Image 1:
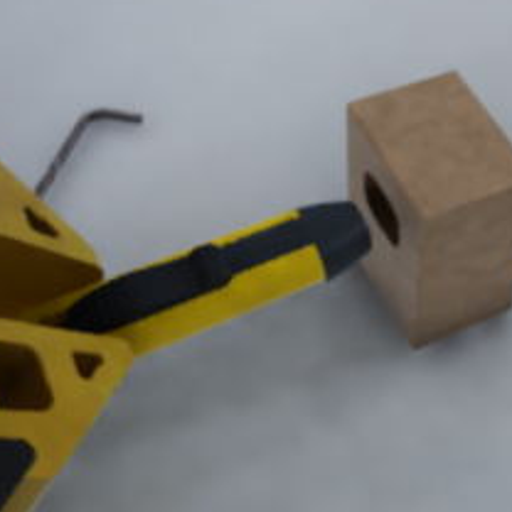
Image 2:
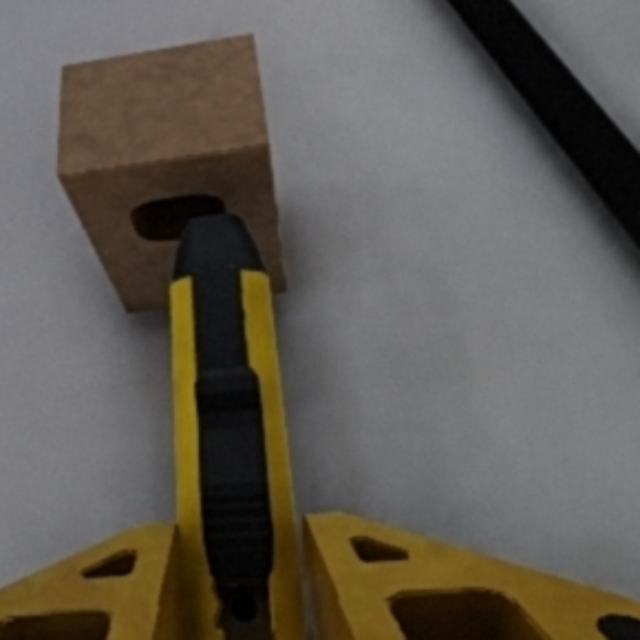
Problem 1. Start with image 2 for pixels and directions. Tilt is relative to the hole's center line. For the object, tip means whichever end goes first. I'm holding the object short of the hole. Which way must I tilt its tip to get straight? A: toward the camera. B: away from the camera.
B

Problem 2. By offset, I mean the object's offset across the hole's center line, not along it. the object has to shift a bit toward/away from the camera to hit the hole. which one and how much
away, 6.5 mm

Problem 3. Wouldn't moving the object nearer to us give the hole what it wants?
No

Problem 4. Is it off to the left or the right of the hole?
right

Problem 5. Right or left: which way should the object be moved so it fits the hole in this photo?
left

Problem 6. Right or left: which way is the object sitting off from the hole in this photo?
right
